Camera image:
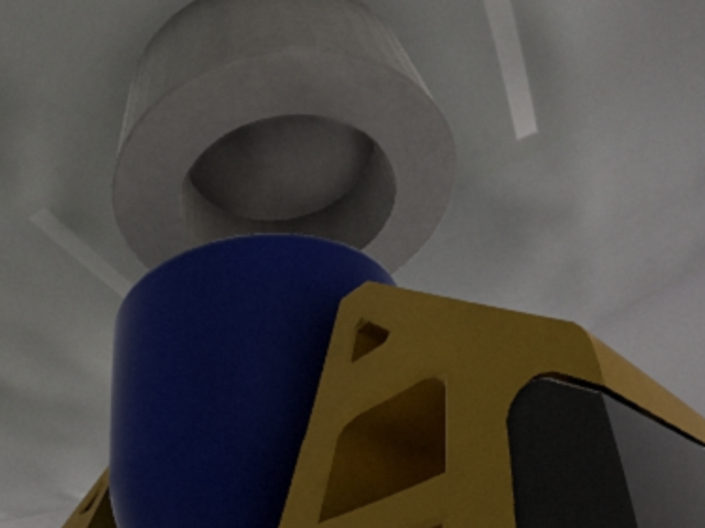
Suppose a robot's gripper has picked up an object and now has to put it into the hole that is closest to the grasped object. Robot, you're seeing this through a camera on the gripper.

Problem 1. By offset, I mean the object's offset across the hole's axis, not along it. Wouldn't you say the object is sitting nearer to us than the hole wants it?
Yes

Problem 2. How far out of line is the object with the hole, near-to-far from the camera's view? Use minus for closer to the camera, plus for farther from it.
-8 mm

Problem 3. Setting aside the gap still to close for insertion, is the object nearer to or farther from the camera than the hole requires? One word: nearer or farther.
nearer

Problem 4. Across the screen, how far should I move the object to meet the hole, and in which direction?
8 mm to the right

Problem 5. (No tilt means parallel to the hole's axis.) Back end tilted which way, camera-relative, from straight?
Away from the camera.
